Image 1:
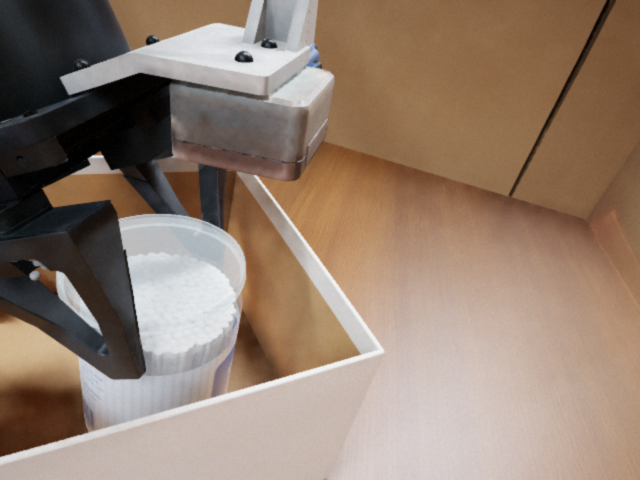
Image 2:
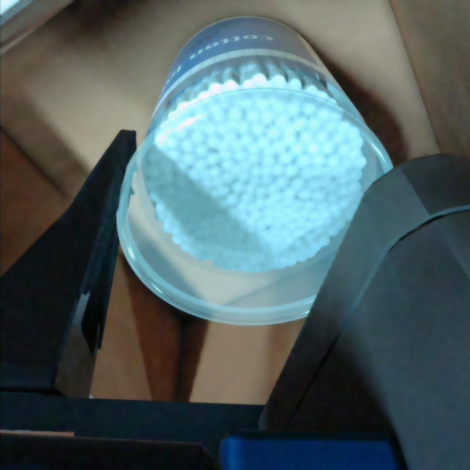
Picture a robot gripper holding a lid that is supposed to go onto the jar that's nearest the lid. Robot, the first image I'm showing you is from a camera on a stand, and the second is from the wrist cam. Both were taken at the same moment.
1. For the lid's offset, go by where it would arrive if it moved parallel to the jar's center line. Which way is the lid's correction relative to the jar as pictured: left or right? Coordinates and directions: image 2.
Right
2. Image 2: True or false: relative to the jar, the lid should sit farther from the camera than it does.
False
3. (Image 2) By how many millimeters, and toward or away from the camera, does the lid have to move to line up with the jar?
3.3 mm toward the camera.
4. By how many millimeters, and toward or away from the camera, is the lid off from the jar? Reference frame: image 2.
3.3 mm away from the camera.
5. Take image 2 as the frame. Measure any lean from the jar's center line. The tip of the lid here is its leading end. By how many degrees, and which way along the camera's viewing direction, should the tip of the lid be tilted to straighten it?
4° away from the camera
